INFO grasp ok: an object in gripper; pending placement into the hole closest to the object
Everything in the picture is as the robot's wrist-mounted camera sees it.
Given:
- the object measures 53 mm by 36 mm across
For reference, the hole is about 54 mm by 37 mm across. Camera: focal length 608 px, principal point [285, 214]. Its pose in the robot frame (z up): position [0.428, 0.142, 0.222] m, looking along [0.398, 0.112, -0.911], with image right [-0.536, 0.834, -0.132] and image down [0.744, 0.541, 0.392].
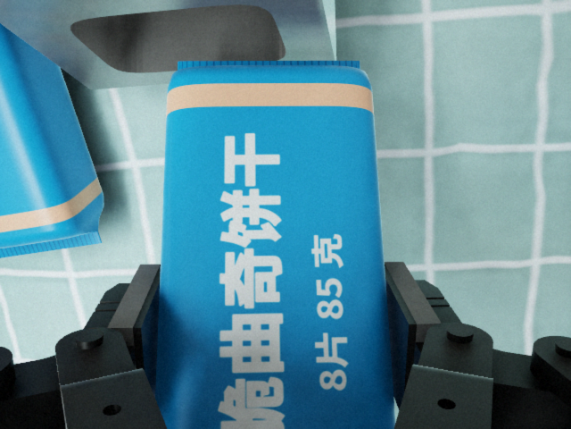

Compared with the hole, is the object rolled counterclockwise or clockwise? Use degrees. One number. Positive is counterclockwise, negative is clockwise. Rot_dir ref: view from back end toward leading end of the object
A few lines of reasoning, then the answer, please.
Across its leading end, its midline runs from [183, 61] to [353, 61]
Matched to the hole, that would run from [187, 70] to [354, 52]
So it's rolled about 11° clockwise
So: -11

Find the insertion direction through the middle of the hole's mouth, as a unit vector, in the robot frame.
[-0.67, -0.53, -0.52]

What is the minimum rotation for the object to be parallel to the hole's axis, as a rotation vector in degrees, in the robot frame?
[-4, 7, -1]

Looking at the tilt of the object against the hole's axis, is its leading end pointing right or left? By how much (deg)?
0°

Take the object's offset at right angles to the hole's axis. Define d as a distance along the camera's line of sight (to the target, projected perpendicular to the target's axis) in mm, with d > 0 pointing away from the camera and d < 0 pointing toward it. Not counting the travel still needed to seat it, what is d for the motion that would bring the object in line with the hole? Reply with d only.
-1.3

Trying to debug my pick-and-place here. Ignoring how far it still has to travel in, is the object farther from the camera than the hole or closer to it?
Farther

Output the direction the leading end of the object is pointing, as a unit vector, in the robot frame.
[-0.58, -0.50, -0.64]

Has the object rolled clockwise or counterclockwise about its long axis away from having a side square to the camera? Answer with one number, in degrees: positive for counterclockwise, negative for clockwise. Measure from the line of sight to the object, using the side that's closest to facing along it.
-1

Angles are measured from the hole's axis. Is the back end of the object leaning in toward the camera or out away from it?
toward

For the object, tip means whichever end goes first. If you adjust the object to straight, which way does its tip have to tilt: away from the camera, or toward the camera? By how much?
Toward the camera, 8 degrees

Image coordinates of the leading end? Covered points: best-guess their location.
[269, 61]

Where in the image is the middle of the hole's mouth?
[183, 43]

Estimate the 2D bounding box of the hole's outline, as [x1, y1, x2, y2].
[57, 0, 290, 75]

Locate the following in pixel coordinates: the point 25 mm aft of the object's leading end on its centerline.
[270, 143]

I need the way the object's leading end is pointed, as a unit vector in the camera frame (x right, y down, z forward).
[-0.02, -0.96, 0.29]

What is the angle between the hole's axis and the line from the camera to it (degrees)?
66

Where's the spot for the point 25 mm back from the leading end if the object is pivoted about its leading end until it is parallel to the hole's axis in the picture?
[270, 148]

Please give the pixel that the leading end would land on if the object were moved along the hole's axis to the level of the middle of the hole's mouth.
[269, 47]

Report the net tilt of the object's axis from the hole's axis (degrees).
8
